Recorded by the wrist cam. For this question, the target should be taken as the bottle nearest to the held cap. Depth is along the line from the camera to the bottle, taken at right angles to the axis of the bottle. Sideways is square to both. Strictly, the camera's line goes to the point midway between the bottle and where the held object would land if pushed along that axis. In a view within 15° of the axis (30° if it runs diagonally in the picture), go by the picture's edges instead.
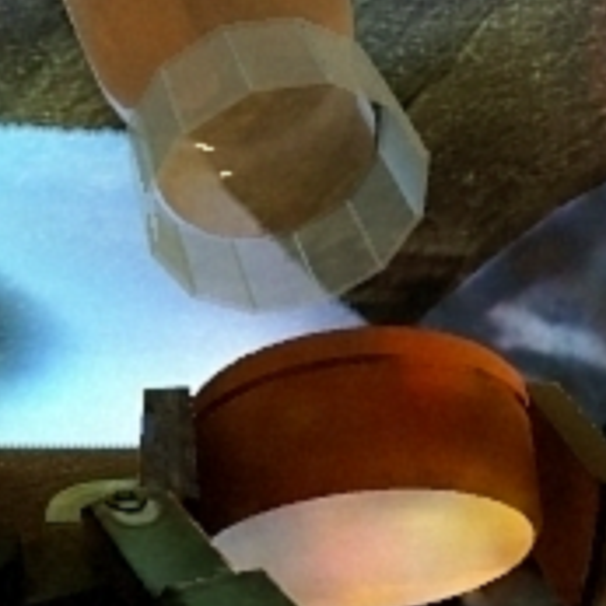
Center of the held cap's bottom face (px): (354, 419)
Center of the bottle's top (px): (290, 203)
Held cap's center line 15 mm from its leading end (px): (363, 506)
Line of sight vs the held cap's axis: 61 degrees
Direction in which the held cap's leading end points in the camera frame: [-0.01, -0.88, 0.47]
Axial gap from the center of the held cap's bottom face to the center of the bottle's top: 29.9 mm
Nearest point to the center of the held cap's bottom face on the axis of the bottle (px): (344, 328)
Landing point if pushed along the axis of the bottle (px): (305, 293)
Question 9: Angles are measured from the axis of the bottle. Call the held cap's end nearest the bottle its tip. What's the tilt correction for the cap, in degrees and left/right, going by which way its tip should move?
13° left
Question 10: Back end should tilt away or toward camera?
toward
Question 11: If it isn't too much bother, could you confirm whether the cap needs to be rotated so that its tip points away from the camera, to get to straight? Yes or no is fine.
Yes
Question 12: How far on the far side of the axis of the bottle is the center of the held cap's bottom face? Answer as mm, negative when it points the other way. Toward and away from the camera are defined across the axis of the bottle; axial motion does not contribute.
20.0
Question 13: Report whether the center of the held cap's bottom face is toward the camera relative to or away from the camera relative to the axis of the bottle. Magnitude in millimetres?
20.0 mm away
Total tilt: 16 degrees
